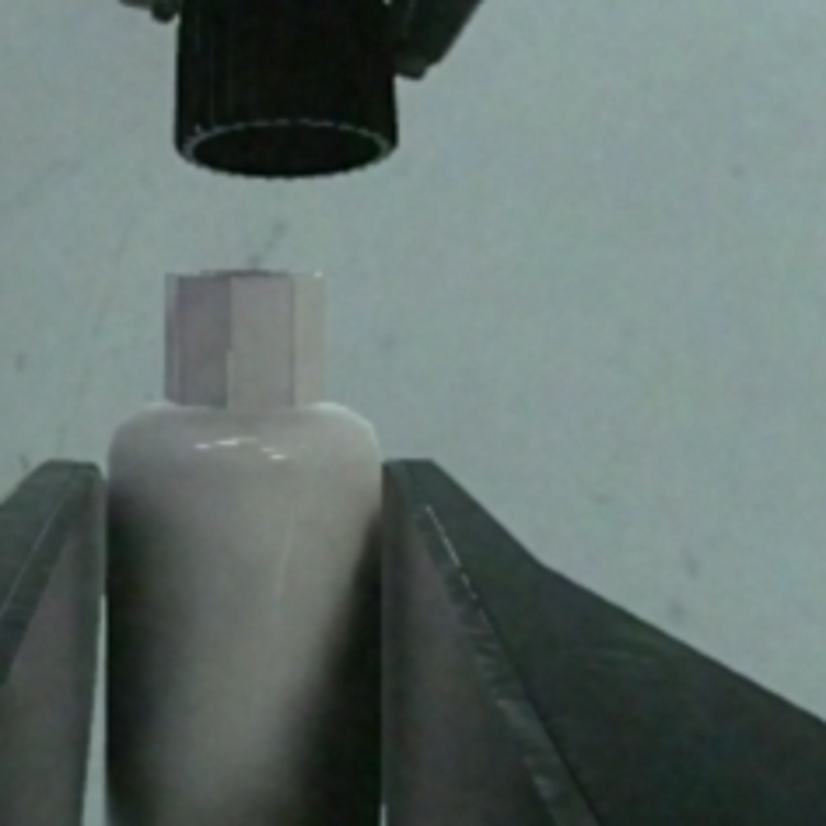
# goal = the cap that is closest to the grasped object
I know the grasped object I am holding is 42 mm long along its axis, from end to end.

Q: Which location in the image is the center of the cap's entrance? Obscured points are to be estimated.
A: (286, 151)
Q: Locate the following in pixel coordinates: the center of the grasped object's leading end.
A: (244, 272)
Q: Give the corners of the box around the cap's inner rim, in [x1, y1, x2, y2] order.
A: [192, 123, 381, 177]
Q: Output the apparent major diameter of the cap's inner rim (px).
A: 189
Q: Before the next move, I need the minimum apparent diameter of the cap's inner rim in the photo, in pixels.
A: 54
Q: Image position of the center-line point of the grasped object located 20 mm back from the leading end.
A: (243, 549)
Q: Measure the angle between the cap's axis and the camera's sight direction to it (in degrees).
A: 74
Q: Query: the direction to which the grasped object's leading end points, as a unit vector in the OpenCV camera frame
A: [0.00, -1.00, 0.09]
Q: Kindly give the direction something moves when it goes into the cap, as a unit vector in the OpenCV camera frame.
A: [-0.01, -0.94, 0.35]
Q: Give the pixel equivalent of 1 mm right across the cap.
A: 14.2
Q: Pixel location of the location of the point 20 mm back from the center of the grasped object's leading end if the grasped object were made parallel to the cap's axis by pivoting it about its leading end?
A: (246, 552)
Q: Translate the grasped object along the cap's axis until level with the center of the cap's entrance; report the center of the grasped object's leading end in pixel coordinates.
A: (243, 187)
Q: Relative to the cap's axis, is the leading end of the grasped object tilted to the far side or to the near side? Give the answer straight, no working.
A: near side
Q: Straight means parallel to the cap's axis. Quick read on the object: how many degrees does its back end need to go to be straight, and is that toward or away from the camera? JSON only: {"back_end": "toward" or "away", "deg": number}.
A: {"back_end": "toward", "deg": 15}
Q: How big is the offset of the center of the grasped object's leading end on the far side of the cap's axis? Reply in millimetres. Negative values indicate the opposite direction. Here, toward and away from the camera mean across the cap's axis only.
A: 9.3
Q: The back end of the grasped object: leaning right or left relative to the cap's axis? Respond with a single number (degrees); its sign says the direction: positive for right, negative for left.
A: -1
